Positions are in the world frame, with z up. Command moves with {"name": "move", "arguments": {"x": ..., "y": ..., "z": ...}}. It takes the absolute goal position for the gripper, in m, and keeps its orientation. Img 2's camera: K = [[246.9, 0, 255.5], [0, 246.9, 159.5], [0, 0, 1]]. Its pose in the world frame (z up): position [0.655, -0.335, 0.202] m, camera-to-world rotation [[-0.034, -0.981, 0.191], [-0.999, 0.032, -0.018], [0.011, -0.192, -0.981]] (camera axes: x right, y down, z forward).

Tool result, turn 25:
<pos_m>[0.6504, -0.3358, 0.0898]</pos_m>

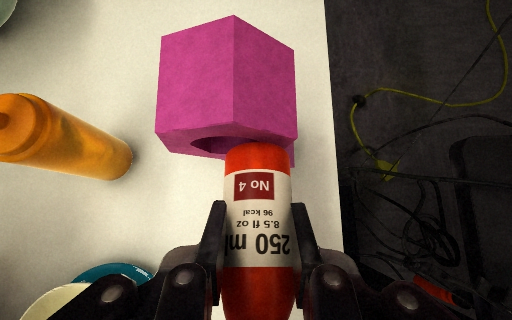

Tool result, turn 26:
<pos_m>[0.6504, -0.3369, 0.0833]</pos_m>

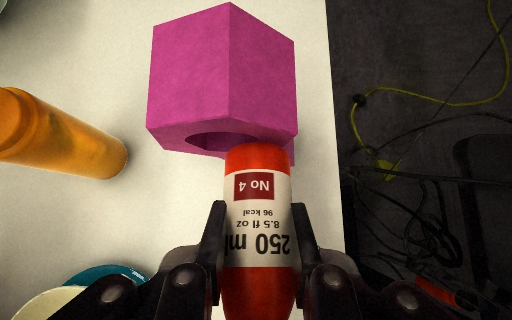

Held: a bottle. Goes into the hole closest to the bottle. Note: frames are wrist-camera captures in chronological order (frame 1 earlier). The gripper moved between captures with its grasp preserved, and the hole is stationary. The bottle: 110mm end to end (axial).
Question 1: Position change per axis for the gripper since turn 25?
[0.0000, -0.0011, -0.0065]

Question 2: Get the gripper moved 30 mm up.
{"name": "move", "arguments": {"x": 0.6504, "y": -0.3369, "z": 0.1133}}
